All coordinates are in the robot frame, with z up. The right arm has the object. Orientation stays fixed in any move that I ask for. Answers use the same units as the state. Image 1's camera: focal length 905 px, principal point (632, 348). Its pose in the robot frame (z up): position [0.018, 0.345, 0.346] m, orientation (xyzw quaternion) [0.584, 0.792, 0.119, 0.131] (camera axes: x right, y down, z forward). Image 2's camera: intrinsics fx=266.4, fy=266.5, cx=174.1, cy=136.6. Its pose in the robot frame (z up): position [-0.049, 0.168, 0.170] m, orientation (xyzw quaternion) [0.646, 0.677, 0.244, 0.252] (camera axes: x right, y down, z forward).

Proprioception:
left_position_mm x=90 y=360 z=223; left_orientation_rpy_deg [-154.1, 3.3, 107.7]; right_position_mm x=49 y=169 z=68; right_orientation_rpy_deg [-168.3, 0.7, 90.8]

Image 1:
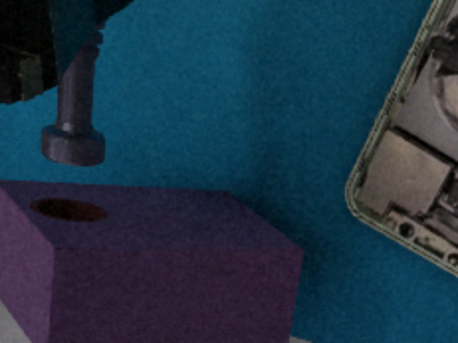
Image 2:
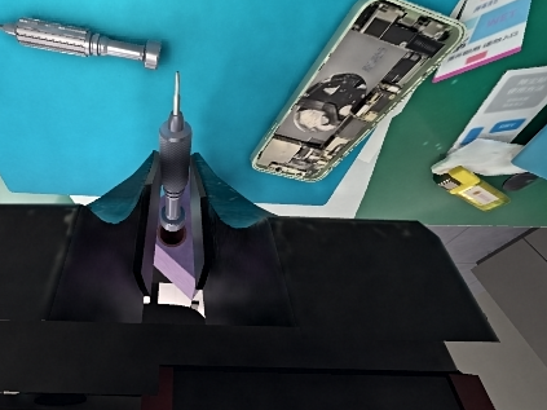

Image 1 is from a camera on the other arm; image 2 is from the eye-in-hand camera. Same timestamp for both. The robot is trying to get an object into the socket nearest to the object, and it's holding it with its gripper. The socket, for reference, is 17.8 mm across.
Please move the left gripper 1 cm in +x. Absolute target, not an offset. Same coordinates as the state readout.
x=100 y=360 z=223
